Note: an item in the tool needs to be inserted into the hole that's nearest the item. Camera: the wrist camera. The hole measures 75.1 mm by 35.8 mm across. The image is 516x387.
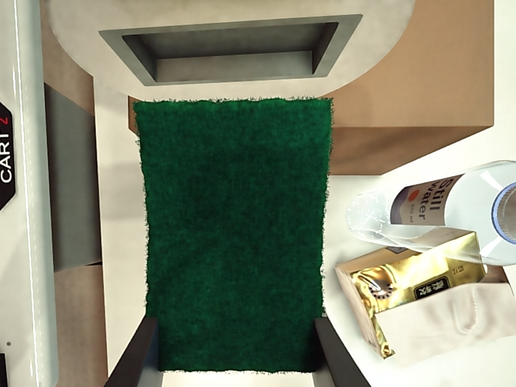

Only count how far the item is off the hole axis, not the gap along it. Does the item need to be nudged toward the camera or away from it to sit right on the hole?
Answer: Away from it
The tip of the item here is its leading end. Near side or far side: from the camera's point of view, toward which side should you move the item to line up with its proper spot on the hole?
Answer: Far side
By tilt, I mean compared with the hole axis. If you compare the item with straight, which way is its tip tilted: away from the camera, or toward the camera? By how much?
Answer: Toward the camera, 5.5 degrees
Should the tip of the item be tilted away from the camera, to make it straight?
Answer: Yes
